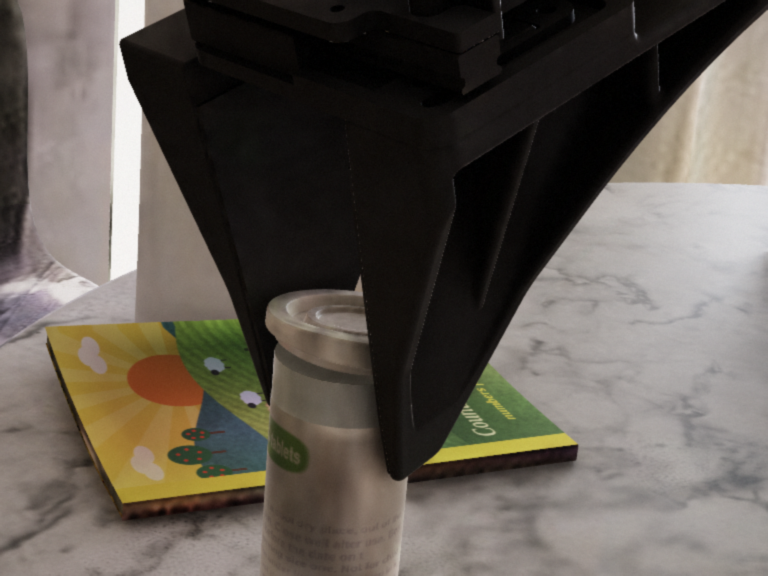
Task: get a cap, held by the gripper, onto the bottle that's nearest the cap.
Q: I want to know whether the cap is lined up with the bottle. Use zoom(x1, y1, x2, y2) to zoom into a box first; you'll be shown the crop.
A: zoom(240, 150, 530, 440)
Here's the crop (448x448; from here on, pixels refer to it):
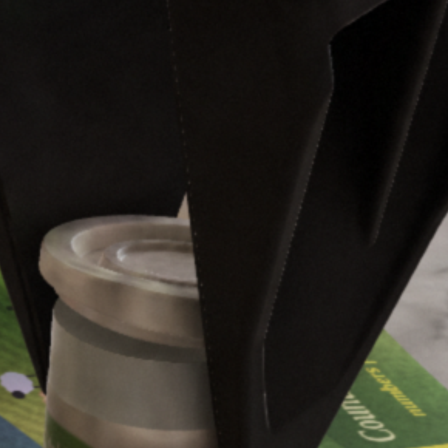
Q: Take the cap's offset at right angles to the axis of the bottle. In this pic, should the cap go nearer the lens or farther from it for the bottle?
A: Nearer
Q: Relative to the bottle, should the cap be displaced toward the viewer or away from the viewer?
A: Toward the viewer
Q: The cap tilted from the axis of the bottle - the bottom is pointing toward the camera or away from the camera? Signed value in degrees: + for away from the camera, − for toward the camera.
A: -0.8
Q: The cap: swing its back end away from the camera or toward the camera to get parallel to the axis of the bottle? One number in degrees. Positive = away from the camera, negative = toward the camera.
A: -0.8
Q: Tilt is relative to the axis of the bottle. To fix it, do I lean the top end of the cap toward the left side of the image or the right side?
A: Left side
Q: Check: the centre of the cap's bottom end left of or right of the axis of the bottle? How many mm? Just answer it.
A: Right, 1.1 mm
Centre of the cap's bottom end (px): (174, 302)
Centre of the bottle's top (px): (165, 315)
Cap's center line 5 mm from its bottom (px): (179, 266)
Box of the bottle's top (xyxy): [52, 273, 276, 362]
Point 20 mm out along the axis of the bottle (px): (177, 165)
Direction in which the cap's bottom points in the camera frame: [-0.14, 0.93, 0.33]
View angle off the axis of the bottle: 67.3 deg
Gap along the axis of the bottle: 1.1 mm
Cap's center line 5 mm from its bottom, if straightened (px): (177, 266)
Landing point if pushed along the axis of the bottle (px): (174, 310)
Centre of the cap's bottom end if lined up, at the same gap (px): (165, 307)
